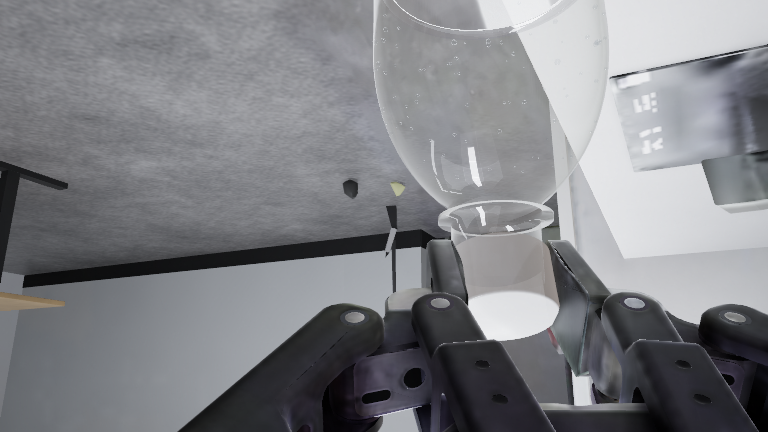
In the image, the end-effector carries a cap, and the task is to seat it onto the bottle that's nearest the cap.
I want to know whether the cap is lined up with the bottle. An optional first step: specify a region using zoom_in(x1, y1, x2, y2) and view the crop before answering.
zoom_in(410, 160, 610, 360)
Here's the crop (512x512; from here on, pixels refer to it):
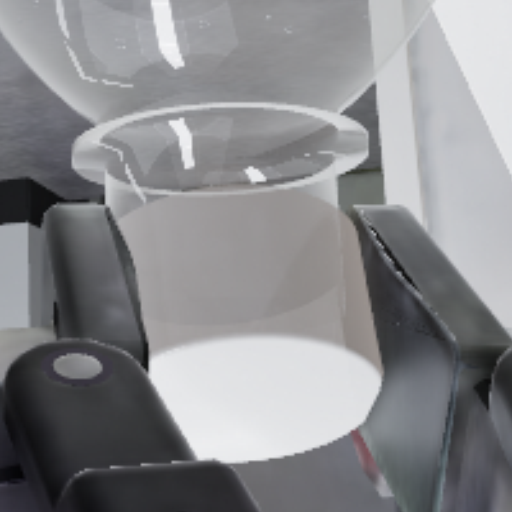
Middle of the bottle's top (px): (218, 163)
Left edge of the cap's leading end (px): (89, 271)
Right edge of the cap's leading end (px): (359, 247)
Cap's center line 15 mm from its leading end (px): (238, 381)
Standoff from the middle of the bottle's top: 11 mm
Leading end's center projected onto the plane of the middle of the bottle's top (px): (218, 162)

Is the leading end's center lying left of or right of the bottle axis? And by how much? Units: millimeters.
0 mm

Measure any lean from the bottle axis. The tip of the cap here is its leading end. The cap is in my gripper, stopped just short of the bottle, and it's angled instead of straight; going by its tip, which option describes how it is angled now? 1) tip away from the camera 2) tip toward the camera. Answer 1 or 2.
1

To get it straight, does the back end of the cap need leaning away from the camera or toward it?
Away from the camera

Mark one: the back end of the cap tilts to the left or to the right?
right

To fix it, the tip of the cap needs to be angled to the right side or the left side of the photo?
It needs to be angled to the right side.

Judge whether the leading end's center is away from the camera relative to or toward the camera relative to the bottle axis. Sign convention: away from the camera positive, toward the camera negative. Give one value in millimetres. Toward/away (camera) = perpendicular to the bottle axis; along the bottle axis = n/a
0
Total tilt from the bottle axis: 20°
